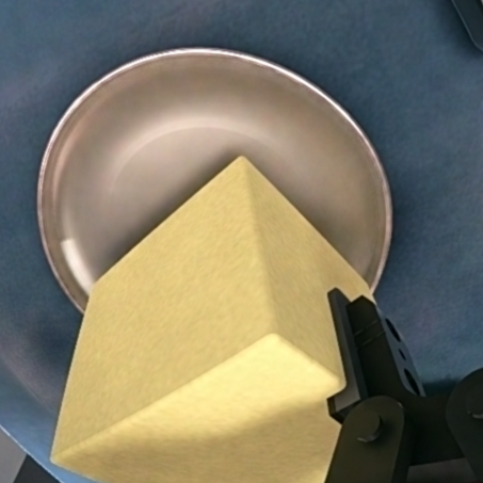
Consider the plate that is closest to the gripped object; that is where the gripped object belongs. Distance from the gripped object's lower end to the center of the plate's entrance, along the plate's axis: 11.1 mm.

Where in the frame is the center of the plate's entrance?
[202, 245]
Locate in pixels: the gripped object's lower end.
[233, 285]
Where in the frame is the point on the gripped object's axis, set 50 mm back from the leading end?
[244, 410]
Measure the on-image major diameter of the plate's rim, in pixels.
348 px
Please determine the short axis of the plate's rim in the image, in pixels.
311 px
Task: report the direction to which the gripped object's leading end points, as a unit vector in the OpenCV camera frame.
[-0.08, -0.55, 0.83]
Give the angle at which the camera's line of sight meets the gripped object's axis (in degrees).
42°
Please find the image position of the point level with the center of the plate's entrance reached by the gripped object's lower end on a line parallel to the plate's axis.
[236, 268]
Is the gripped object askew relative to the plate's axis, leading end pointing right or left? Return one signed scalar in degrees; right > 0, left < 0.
-11
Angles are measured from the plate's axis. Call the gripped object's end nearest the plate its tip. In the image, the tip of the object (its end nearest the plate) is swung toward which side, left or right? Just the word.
left
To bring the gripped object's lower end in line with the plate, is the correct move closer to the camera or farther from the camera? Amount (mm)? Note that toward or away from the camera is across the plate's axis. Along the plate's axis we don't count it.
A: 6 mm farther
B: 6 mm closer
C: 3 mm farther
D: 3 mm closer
B
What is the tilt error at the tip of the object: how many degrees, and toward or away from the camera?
4° toward the camera
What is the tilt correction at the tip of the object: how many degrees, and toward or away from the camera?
4° away from the camera
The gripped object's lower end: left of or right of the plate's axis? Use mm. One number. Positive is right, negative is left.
14
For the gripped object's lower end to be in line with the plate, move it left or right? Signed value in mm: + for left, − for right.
14
